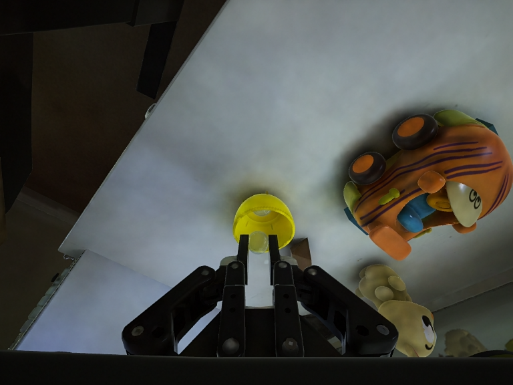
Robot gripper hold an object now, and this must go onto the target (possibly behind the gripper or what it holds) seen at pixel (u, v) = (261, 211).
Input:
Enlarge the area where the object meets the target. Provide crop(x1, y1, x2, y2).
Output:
crop(210, 170, 310, 270)
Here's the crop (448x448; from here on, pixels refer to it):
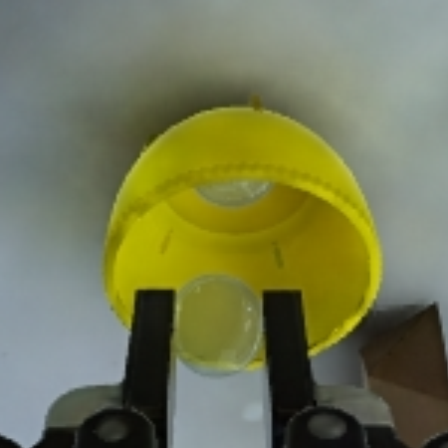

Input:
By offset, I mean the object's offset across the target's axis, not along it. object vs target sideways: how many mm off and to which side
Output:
5 mm, left

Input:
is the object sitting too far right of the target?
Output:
no

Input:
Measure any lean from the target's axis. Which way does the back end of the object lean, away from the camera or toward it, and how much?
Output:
Toward the camera, 26.2 degrees.

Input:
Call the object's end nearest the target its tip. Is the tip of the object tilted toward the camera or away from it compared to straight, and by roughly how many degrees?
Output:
Away from the camera, 26.2°
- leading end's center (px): (215, 321)
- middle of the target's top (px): (233, 185)
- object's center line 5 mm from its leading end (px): (215, 330)
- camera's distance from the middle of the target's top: 24.3 cm
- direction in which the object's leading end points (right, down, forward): [-0.01, -0.17, 0.99]
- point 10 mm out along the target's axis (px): (235, 215)
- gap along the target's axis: 42 mm
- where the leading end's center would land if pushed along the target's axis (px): (211, 179)
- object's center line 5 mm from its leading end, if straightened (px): (216, 340)
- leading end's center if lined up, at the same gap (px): (240, 327)
